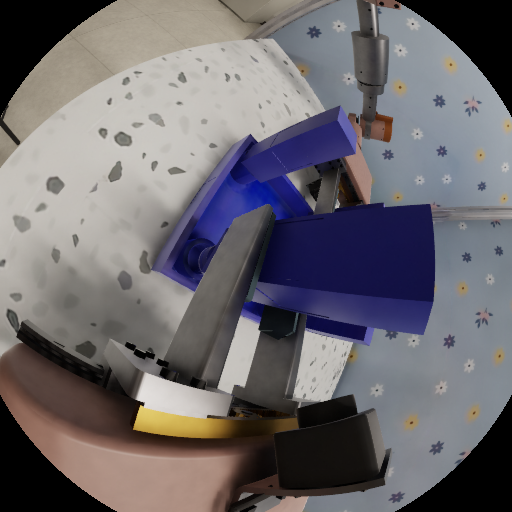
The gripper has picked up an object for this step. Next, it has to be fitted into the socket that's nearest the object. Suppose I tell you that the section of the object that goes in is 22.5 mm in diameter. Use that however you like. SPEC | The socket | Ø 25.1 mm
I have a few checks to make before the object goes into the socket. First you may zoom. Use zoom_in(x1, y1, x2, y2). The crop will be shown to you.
zoom_in(120, 180, 280, 340)
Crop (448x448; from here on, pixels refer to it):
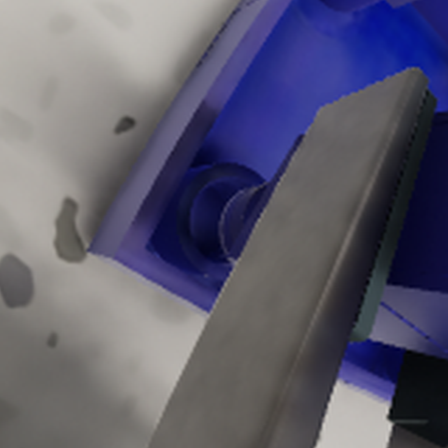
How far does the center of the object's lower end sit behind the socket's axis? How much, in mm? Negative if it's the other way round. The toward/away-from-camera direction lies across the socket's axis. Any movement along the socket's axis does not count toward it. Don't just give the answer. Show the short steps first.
Leading end at (254, 229), socket at (230, 221)
Gap along the axis ≈ 18.2 mm
Pushed straight in, it lands at (222, 227)
Its miss has a component of 8.4 px toward the viewer
Scale that way ≈ 3.2 px/mm
Offset = 8.4 / 3.2 = 2.6 mm
Answer: -2.6
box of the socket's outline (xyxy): [189, 176, 268, 266]
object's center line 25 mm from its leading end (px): (312, 233)
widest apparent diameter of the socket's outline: 90 px
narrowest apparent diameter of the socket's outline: 79 px
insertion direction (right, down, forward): [-0.68, 0.00, 0.74]
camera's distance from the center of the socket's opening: 15.7 cm
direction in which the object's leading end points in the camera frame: [-0.67, -0.01, 0.74]
